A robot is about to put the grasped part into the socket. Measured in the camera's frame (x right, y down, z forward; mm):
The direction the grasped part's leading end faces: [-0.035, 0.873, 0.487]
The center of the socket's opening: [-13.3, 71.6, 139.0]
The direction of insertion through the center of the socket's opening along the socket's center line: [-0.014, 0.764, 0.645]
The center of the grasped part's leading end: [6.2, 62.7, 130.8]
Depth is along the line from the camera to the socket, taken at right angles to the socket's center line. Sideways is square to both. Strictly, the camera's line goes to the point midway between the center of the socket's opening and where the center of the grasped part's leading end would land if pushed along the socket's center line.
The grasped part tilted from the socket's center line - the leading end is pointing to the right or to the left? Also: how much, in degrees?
1.5 deg left

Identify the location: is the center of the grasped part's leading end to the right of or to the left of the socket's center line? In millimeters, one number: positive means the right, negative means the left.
19.3

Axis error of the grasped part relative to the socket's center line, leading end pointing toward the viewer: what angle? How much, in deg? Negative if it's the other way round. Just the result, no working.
11.0

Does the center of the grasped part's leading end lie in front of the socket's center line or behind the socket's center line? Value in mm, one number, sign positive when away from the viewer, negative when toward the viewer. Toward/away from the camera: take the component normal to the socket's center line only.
-1.0
